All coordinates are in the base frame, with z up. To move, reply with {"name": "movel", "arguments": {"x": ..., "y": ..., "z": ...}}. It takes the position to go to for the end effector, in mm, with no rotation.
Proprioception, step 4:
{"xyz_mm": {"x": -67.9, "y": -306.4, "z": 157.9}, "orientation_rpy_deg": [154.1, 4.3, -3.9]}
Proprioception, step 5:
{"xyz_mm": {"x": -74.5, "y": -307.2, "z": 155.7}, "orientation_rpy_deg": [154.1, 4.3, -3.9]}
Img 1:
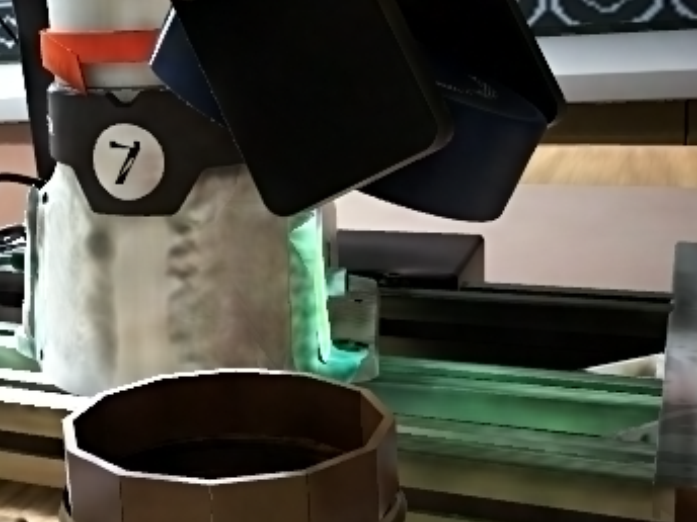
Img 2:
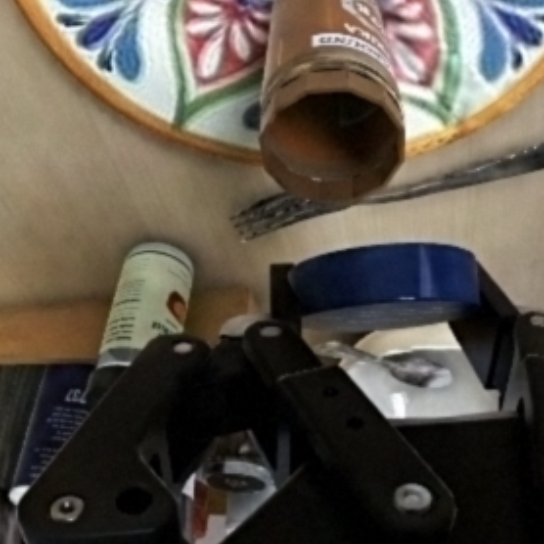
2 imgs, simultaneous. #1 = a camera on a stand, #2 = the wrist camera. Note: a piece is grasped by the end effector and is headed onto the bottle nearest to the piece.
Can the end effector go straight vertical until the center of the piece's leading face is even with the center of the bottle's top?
{"name": "movel", "arguments": {"x": -74.5, "y": -307.2, "z": 118.4}}
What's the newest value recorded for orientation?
[154.1, 4.3, -3.9]
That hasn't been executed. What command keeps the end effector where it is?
{"name": "movel", "arguments": {"x": -74.5, "y": -307.2, "z": 155.7}}
